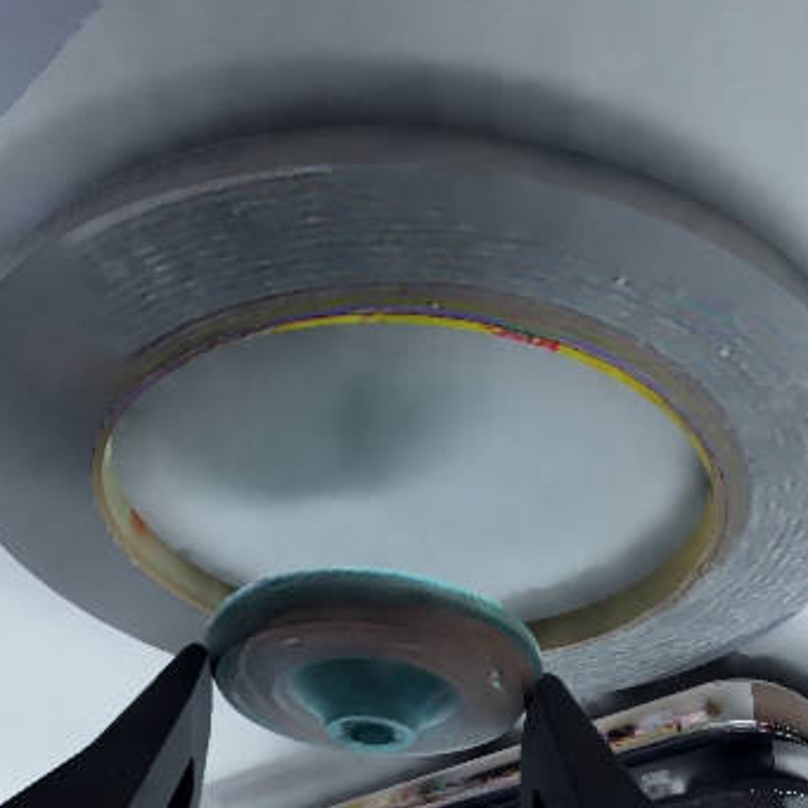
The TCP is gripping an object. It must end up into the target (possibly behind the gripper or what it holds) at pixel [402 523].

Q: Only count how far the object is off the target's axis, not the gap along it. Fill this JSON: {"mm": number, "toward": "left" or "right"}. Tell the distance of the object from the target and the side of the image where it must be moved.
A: {"mm": 2.4, "toward": "right"}
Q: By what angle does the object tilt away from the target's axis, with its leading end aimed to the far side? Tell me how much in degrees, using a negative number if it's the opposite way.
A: 0
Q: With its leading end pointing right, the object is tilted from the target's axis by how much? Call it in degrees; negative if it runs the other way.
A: 0
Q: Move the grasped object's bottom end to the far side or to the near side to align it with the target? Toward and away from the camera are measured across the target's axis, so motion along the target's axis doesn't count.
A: near side
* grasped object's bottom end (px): (374, 638)
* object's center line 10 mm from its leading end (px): (367, 709)
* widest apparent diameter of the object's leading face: 315 px
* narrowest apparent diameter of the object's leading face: 146 px
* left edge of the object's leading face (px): (218, 623)
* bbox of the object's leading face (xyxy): [217, 556, 532, 705]
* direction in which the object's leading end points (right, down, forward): [0.10, -0.81, 0.58]
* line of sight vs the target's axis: 57 deg
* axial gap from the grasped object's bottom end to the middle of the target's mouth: 12.7 mm
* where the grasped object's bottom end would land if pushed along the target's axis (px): (381, 555)
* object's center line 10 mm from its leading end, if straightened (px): (367, 708)
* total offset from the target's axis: 8.8 mm
